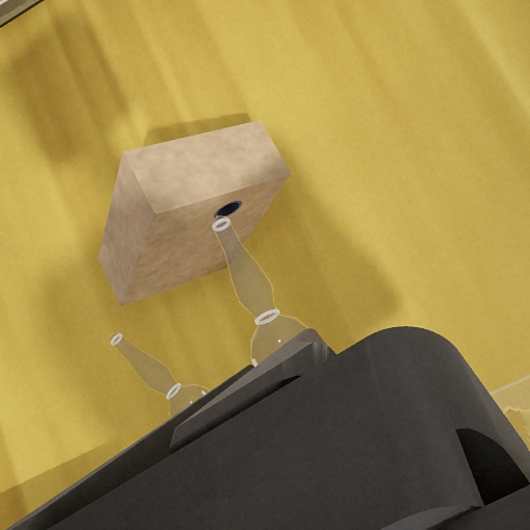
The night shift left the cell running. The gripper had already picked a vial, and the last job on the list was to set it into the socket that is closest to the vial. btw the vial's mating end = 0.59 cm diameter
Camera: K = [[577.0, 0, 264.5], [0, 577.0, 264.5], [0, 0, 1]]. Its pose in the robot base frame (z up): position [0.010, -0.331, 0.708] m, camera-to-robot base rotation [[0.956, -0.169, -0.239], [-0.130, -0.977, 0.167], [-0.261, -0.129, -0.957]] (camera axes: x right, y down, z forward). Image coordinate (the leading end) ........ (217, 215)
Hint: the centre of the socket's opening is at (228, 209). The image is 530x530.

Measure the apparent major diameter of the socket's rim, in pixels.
26
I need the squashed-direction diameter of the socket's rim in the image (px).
9
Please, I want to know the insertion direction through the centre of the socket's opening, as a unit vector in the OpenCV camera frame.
[-0.47, -0.85, 0.24]
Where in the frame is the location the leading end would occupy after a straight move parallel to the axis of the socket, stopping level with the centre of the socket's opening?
(215, 212)
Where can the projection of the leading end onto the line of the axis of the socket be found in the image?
(229, 213)
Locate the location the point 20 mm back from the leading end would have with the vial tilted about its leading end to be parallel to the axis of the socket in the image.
(251, 278)
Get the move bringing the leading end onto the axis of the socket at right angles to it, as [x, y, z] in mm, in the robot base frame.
[2.6, 1.0, -3.6]
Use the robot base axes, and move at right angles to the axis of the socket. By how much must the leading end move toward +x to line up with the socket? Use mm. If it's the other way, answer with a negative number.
2.6
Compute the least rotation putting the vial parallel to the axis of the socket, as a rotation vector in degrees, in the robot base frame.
[8, 3, 0]
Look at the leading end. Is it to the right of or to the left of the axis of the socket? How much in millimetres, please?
3.4 mm left
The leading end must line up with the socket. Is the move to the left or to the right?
right
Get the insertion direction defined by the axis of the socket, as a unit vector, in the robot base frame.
[-0.37, 0.93, 0.00]
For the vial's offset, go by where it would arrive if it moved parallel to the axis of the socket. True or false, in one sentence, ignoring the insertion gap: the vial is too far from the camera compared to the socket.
False, it is not too far from the camera.
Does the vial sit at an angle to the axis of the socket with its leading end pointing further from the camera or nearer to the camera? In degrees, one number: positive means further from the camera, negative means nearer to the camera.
8
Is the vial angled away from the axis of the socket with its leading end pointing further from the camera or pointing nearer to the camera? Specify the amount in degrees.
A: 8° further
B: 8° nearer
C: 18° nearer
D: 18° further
A
